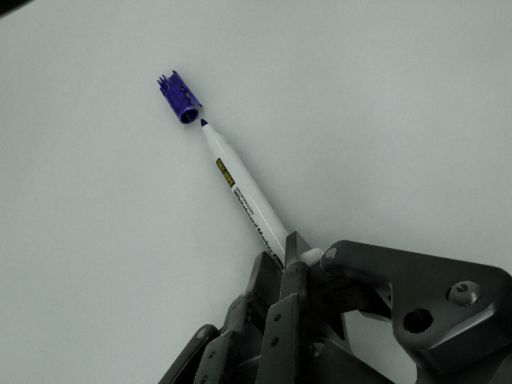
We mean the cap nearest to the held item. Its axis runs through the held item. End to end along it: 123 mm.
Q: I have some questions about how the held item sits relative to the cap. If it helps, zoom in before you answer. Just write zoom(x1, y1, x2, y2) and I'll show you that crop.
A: zoom(150, 60, 250, 160)
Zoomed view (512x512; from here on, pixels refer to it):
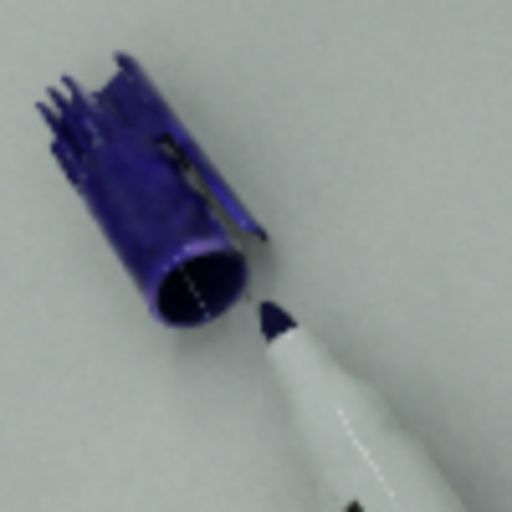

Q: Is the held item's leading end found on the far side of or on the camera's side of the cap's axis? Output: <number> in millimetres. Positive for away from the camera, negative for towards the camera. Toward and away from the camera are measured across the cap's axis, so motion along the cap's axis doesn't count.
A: -6.4

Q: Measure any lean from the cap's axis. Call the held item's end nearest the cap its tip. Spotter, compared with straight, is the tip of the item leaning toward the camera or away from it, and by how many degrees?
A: Toward the camera, 4°

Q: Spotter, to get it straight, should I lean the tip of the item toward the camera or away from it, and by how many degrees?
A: Away from the camera, 4°

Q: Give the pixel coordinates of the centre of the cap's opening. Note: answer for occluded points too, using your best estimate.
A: (200, 288)

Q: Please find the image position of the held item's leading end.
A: (263, 303)

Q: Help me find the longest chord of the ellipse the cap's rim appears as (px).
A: 95 px

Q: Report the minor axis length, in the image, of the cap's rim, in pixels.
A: 62 px

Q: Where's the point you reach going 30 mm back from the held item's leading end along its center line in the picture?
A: (373, 479)

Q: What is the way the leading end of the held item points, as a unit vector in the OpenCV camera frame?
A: [-0.52, -0.81, 0.26]

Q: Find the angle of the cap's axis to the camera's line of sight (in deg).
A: 52°

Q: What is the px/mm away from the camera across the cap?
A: 4.7

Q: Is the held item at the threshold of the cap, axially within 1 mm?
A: no

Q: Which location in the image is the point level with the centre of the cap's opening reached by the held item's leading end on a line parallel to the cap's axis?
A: (220, 239)

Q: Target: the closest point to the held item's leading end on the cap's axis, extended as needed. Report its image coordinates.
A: (241, 352)
